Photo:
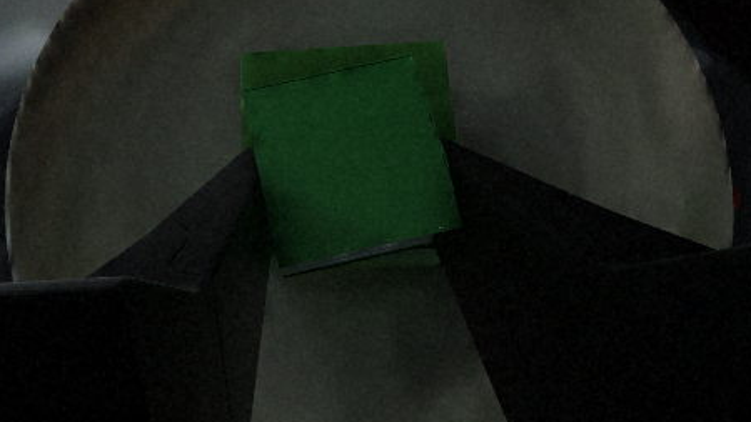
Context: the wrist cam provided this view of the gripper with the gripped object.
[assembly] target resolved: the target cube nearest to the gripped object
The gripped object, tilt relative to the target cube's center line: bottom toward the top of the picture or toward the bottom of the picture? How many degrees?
Up, 1°

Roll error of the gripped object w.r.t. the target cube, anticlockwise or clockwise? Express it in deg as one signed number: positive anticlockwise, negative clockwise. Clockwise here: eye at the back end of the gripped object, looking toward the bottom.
11

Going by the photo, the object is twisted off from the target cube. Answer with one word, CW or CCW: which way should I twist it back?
CW

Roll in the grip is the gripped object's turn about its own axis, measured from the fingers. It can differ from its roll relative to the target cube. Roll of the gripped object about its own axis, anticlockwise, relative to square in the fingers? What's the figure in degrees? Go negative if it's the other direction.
10

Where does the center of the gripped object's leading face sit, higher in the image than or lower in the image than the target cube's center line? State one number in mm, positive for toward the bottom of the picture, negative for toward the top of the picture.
12.2

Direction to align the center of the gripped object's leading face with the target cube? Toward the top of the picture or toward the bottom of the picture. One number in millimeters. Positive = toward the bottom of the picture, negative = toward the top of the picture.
-12.2

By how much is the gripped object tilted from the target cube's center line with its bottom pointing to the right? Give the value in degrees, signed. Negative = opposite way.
-4

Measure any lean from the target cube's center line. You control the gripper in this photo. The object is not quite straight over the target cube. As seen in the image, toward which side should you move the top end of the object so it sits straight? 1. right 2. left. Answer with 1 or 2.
2
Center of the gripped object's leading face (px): [337, 191]
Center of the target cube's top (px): [347, 142]
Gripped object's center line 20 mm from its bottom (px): [345, 169]
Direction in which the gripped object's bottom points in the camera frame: [0.03, 0.31, 0.95]
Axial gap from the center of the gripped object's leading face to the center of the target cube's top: 3.6 mm
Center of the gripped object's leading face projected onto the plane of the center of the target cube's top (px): [337, 194]
